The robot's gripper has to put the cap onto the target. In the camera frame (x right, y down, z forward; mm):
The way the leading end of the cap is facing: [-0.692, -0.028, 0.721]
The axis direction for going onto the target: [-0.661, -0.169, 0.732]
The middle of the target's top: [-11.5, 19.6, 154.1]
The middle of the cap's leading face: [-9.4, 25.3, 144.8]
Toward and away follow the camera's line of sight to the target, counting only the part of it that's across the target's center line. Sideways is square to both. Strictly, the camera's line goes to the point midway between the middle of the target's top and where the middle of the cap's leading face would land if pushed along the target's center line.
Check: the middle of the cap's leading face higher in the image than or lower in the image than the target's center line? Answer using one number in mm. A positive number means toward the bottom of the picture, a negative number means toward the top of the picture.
5.8
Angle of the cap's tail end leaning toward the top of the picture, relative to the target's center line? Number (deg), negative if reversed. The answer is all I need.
8
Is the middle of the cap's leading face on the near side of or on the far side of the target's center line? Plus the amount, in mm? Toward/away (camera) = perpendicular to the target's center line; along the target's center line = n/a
2.5 mm to the near side
